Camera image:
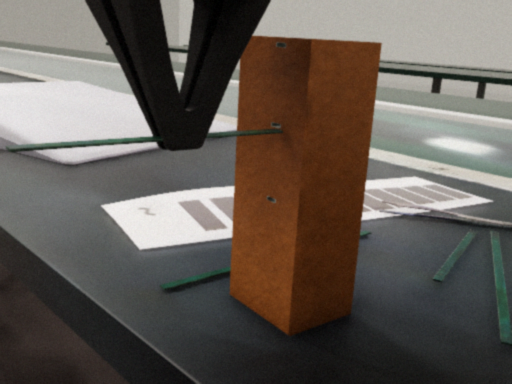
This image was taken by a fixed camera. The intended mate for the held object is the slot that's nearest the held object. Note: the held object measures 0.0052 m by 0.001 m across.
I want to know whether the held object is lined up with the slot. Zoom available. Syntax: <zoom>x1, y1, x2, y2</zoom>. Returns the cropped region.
<zoom>210, 90, 310, 190</zoom>
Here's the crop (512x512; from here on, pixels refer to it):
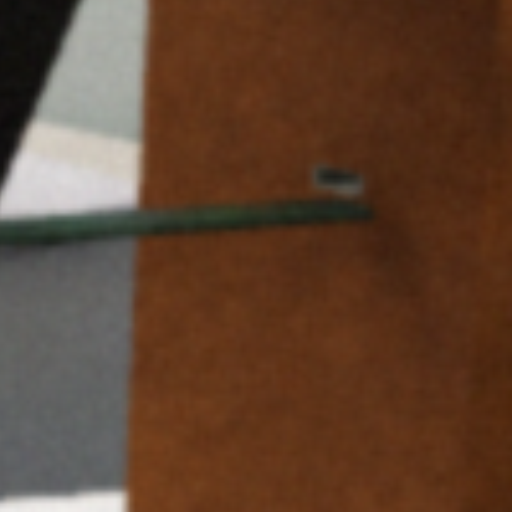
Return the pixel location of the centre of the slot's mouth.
(338, 180)
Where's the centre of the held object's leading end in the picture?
(355, 208)
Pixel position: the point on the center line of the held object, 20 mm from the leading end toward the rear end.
(160, 221)
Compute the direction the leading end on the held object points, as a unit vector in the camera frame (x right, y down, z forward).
[0.80, -0.12, 0.59]
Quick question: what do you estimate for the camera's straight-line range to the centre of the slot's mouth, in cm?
23.8 cm
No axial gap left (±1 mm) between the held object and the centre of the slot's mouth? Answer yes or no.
Yes
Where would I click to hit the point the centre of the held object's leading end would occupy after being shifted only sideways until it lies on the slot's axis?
(332, 181)
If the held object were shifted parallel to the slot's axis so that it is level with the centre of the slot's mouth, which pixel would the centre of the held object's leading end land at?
(360, 208)
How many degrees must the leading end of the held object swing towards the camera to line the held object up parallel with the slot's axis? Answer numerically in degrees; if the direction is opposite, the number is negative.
0
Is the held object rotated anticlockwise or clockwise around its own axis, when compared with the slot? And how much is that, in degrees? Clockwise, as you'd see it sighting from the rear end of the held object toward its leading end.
Can't tell exactly from this view: probably between 24 degrees clockwise and 8 degrees anticlockwise. A closer look or another angle would help.
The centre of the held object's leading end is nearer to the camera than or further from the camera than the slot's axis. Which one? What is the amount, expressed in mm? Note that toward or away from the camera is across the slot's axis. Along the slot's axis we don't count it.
2.7 mm nearer
